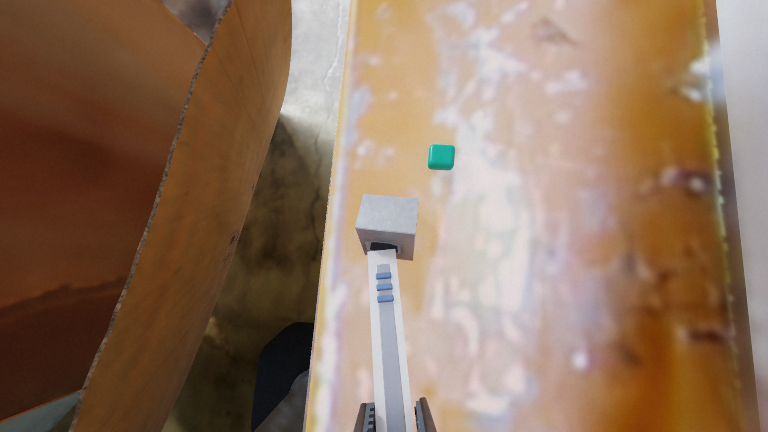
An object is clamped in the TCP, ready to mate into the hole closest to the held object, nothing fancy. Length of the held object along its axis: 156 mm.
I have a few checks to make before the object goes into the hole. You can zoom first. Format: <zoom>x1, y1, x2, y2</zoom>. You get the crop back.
<zoom>290, 220, 440, 370</zoom>
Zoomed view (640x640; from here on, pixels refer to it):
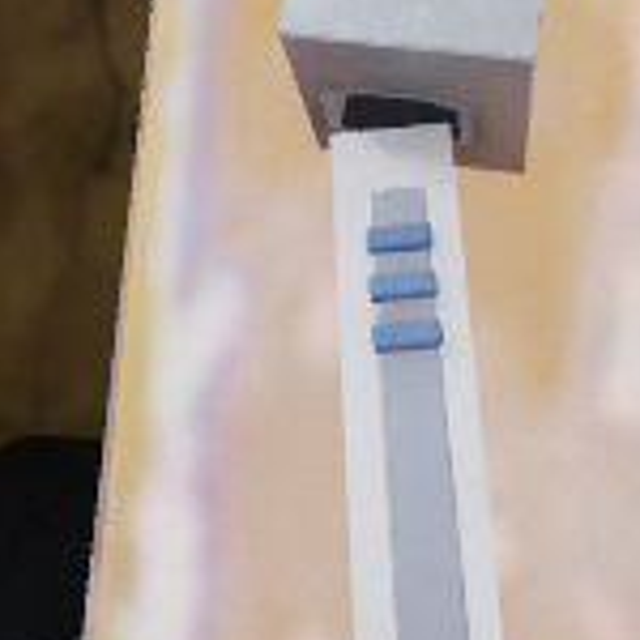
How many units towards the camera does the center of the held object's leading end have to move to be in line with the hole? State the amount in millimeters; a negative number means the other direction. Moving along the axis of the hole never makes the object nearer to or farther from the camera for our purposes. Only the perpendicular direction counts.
-1.9
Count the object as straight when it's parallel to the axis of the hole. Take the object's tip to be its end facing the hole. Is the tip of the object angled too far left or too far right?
Too far left
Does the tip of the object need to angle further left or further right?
Further right
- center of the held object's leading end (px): (392, 141)
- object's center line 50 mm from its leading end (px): (420, 482)
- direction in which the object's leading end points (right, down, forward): [-0.08, -0.84, 0.54]
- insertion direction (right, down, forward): [0.16, -0.84, 0.52]
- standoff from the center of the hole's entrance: 5.0 mm
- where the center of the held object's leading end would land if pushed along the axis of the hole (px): (396, 113)
